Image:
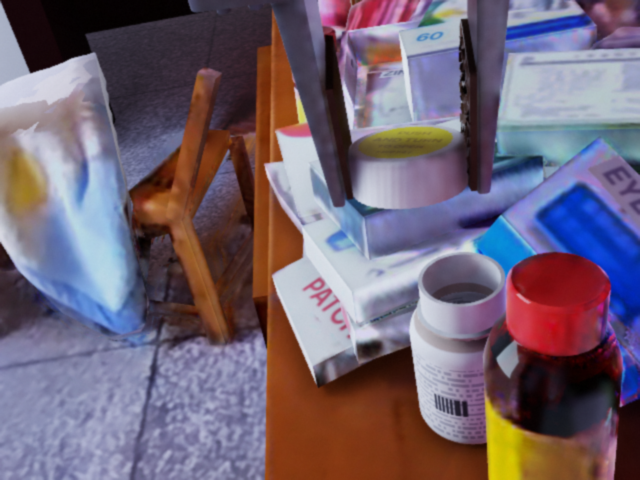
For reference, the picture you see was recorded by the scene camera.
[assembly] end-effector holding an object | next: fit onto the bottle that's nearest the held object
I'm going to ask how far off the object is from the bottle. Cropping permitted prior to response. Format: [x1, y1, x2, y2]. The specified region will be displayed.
[210, 50, 530, 370]
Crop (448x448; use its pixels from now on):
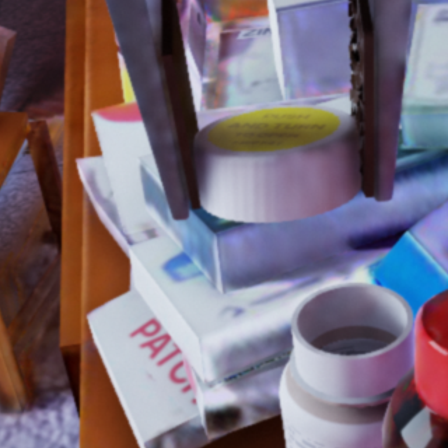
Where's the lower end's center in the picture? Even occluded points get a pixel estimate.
(279, 190)
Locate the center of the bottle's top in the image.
(351, 319)
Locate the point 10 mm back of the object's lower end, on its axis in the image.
(275, 149)
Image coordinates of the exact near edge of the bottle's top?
(356, 359)
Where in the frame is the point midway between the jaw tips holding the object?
(277, 167)
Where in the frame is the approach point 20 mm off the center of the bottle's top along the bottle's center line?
(346, 256)
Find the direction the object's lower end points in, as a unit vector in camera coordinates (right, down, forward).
[0.14, 0.90, 0.42]
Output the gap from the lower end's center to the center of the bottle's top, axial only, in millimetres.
45
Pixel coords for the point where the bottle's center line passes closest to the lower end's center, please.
(339, 170)
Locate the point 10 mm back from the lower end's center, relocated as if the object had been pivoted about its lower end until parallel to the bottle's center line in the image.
(275, 152)
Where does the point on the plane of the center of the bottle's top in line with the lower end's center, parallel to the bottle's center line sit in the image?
(297, 338)
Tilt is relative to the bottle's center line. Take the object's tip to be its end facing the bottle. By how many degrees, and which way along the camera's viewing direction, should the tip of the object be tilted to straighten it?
11° away from the camera
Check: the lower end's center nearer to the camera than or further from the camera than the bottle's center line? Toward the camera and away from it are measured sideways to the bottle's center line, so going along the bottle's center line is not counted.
Nearer
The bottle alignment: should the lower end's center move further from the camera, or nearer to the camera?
Further
